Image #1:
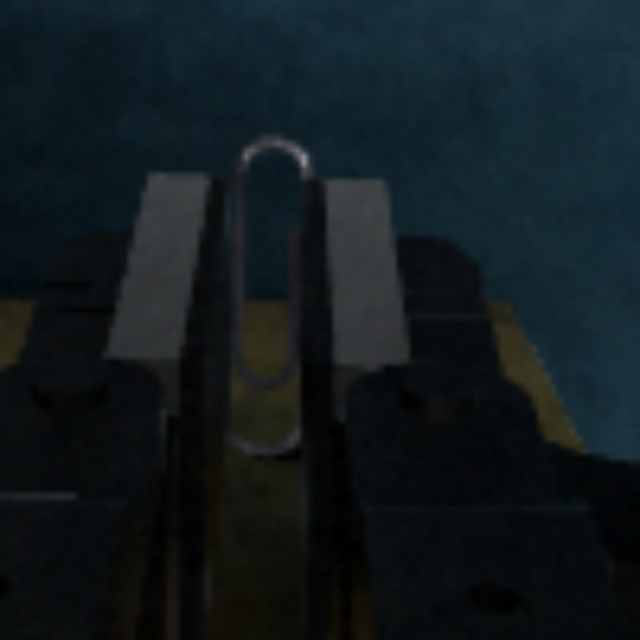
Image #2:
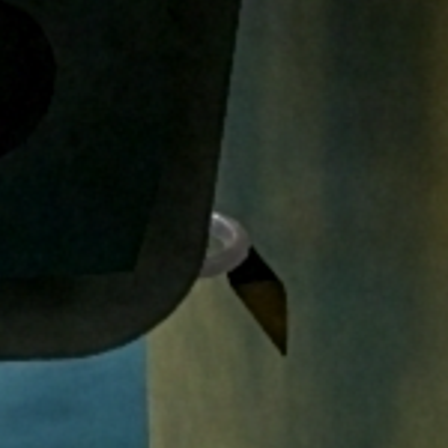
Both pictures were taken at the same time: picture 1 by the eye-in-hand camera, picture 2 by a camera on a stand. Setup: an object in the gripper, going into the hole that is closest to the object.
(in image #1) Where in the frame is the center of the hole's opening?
[311, 453]
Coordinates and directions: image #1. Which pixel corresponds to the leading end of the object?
[264, 456]
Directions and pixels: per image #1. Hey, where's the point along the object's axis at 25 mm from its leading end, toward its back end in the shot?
[267, 181]
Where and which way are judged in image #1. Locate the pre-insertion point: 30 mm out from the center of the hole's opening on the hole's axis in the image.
[320, 117]
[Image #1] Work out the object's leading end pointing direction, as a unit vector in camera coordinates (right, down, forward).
[-0.01, 0.97, 0.22]
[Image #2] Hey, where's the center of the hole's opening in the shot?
[255, 284]
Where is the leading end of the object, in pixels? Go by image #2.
[246, 236]
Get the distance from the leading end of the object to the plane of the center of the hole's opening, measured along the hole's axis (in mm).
1.5 mm
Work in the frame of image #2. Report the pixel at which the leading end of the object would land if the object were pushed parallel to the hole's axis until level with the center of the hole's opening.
[283, 232]
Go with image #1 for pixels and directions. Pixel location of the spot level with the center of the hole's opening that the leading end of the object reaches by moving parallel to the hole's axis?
[263, 473]
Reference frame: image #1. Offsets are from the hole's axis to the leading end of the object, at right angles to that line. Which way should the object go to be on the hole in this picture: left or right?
right
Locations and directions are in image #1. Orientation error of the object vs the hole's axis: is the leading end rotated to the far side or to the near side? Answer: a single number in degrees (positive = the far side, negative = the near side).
+7
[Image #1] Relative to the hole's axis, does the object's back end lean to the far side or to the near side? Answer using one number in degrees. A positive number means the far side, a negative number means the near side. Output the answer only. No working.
-7
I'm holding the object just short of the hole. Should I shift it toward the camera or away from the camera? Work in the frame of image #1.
I should shift it away from the camera.
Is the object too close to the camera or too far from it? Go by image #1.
Too close
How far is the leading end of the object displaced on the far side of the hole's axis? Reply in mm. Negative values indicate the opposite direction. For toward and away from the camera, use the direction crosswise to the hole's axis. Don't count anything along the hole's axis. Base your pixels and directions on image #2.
-5.8
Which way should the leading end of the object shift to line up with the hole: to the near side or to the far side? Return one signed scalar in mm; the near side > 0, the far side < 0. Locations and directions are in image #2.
-5.8
